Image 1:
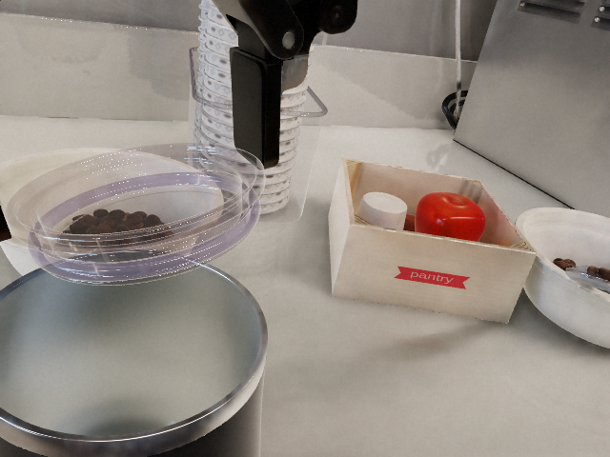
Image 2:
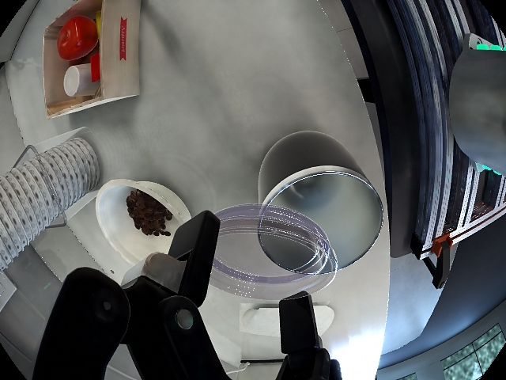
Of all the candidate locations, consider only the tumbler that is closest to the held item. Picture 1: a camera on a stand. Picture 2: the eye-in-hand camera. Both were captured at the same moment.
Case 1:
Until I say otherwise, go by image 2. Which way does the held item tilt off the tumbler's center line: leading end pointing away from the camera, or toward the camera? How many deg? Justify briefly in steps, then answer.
If it were straight, the held item would be seen about 44° from end-on
It's seen about 57° from end-on
Its rear end leans 57 - 44 = 13° away from the camera, so its leading end points toward the camera
=> 13° toward
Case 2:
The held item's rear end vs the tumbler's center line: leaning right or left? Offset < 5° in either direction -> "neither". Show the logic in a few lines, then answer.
Leading end at (262, 247)
10 mm back along its center line: (260, 263)
If it were straight, that would be at (261, 260)
The difference has a component of 1.2 px left
At about 1.9 px/mm, that's 1.2 / 1.9 = 0.6 mm
Its rear end leans asin(0.6 / 10) = 3° that way, so its leading end points right
=> neither
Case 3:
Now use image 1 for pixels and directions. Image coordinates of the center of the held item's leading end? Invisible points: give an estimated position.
(152, 228)
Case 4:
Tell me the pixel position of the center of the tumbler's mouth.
(129, 323)
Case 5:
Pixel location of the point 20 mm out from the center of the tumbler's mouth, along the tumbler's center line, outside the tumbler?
(129, 263)
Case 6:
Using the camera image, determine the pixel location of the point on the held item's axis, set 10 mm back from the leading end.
(146, 201)
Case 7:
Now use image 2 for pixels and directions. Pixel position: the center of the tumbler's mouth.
(323, 233)
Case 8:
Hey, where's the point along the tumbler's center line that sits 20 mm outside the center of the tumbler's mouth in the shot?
(329, 257)
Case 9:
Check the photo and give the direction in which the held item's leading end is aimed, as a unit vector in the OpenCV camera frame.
[0.13, -0.65, 0.75]
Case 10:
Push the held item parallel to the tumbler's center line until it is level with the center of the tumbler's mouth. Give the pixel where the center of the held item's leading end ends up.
(264, 235)
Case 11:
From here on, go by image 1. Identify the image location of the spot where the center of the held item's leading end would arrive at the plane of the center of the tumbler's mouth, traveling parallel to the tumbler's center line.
(151, 256)
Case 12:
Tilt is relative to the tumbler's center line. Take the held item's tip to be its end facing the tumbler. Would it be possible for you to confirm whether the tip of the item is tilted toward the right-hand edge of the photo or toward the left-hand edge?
It is tilted toward the right-hand edge.
